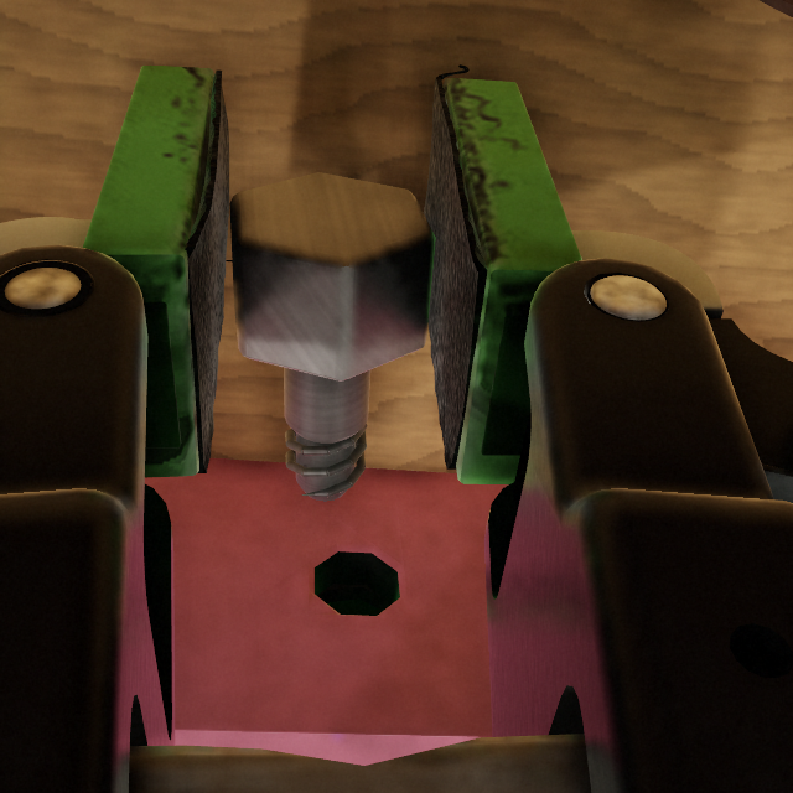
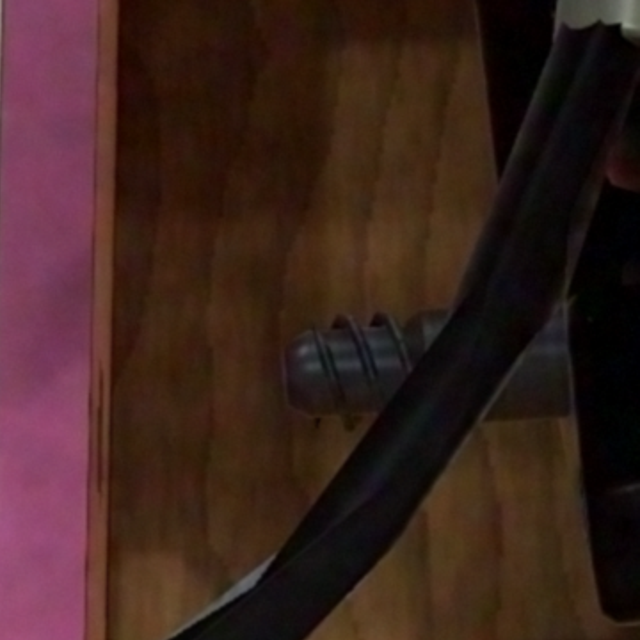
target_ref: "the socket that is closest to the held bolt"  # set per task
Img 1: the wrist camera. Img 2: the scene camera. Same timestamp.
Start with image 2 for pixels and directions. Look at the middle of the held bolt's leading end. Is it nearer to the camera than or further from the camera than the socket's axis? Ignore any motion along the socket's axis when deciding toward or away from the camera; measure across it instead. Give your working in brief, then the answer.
Image 2: leading end at (284, 376), socket at (100, 434)
Image 1: leading end at (324, 488), socket at (357, 578)
Let g be the gap along the axis, d the offset away from image 2's camera, and s the offset downward in image 2
s ≈ -4.9 mm
In image 2 it looks 15.1 mm out along the axis: 1.0 g + 0.03 d = 15.1
In image 1 it looks -5.9 mm across the axis (right is positive): -0.63 d + 0.78 s = -5.9
Solving: g = 15.0 mm, d = 3.3 mm
Answer: further

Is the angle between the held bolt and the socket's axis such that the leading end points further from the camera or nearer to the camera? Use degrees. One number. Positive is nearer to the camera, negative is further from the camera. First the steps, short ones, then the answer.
If it were straight, the held bolt would be seen about 90° from end-on
It's seen about 93° from end-on
Its rear end leans 93 - 90 = 3° further from the camera, so its leading end points nearer to the camera
Answer: 3
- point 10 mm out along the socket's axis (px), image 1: (366, 523)
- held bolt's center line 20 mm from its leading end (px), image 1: (327, 352)
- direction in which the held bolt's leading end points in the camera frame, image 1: [-0.06, 0.82, 0.57]
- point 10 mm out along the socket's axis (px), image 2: (222, 435)
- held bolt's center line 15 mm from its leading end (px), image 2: (466, 365)
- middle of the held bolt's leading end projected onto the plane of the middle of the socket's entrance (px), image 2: (102, 375)
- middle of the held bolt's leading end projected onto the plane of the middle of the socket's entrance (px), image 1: (313, 574)
